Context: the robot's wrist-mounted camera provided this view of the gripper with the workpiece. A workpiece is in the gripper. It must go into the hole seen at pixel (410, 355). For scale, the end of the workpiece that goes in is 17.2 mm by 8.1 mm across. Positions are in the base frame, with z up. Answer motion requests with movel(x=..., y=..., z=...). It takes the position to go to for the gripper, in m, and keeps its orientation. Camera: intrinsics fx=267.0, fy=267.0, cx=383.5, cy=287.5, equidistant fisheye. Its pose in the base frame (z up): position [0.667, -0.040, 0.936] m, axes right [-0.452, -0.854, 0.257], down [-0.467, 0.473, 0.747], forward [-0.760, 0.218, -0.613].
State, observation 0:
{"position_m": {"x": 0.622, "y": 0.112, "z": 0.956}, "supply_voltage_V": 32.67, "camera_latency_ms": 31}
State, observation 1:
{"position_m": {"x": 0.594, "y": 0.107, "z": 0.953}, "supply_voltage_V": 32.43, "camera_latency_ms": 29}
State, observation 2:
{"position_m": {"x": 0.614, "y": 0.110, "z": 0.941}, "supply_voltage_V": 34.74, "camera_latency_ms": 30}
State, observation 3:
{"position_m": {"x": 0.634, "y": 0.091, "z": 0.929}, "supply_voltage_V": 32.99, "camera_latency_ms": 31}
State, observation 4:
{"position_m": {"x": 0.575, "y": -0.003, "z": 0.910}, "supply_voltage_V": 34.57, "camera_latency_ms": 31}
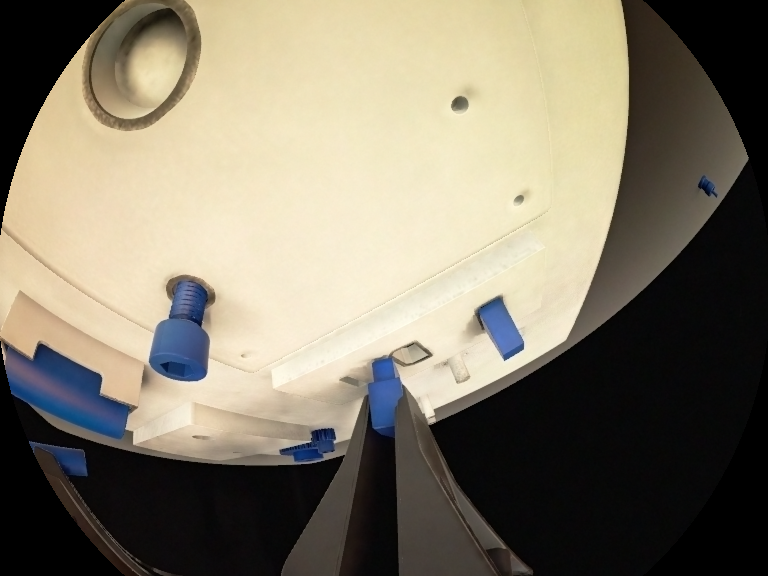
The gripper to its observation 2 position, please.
movel(x=0.614, y=0.110, z=0.941)

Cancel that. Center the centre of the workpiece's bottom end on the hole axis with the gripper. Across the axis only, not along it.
movel(x=0.570, y=-0.013, z=0.910)

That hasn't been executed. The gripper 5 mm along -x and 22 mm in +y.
movel(x=0.570, y=0.019, z=0.910)
